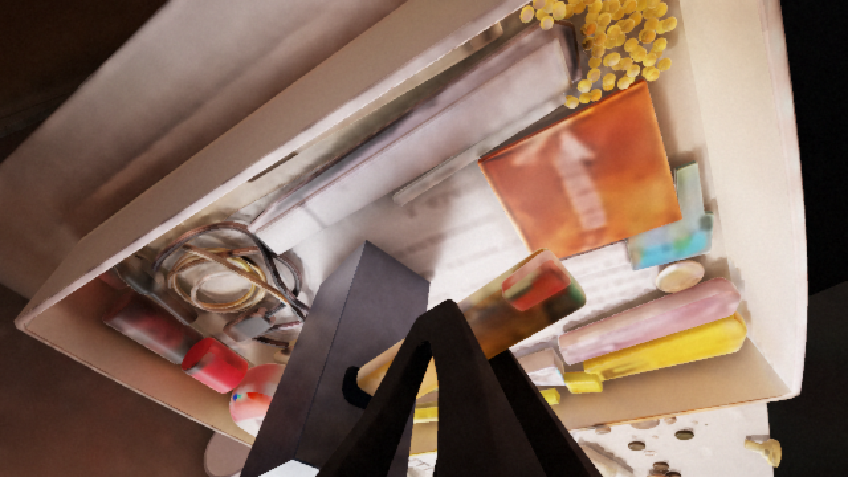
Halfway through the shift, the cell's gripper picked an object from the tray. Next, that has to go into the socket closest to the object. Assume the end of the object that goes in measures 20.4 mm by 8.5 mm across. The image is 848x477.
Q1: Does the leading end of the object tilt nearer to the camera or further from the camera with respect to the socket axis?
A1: nearer

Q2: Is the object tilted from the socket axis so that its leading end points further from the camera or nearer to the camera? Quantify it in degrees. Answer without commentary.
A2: 8 degrees nearer

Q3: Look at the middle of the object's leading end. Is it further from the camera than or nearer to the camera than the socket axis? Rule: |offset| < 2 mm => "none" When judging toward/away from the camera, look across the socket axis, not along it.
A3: nearer

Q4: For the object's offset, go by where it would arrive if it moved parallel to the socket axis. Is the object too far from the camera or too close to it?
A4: Too close to the camera, by 4.8 mm.

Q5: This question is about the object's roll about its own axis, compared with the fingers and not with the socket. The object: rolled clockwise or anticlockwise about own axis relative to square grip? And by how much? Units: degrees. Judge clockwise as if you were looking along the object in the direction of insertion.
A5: 2 degrees clockwise

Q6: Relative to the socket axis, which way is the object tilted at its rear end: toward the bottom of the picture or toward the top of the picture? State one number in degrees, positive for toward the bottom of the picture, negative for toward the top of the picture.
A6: -1

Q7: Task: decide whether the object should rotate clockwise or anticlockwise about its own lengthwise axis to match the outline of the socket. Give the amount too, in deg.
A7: 2 degrees anticlockwise
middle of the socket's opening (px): [372, 393]
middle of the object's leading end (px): [376, 391]
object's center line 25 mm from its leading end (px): [427, 360]
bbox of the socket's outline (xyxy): [342, 366, 401, 420]
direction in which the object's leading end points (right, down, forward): [-0.71, 0.57, 0.42]
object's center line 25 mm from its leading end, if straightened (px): [422, 365]
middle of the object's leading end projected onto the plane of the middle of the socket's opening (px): [362, 399]
